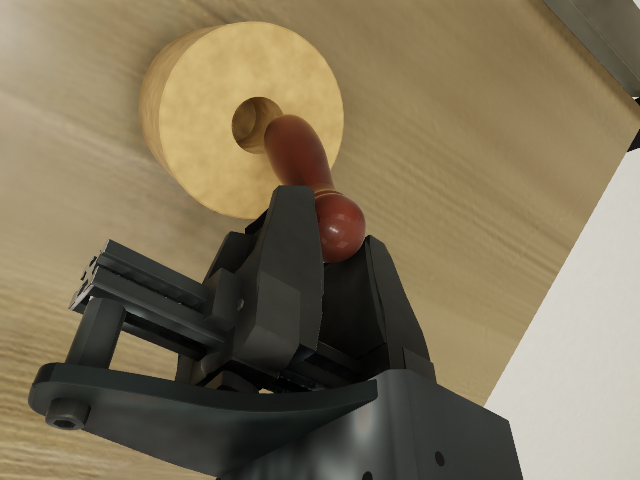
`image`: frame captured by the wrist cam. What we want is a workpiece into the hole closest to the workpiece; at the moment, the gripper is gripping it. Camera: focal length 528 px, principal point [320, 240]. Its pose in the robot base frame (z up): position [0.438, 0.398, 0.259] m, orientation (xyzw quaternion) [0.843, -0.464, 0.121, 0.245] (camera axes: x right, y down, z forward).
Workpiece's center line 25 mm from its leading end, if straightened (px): [316, 146]
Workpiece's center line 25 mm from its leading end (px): [301, 165]
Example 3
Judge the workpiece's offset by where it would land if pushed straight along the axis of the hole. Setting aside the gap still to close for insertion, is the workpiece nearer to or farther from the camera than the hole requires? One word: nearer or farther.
farther
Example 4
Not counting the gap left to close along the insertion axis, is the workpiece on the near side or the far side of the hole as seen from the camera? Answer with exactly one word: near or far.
far
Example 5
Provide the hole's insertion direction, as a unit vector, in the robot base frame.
[0.00, 0.00, -1.00]
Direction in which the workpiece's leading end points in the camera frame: [-0.23, -0.54, 0.81]
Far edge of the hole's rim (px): [283, 134]
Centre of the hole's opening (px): [259, 125]
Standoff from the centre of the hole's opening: 6.4 mm
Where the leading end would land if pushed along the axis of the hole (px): [280, 133]
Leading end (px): [287, 135]
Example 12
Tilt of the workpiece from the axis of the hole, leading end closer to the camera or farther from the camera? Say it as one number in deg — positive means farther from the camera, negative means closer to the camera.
6.0
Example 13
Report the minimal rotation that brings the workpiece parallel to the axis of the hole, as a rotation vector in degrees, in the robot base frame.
[1, 18, 0]
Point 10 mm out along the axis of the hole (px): [268, 129]
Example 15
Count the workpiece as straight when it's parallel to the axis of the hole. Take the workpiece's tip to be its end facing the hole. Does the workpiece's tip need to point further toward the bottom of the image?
Yes
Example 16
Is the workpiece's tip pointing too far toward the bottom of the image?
No
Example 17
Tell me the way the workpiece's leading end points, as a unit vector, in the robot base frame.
[0.31, -0.02, -0.95]
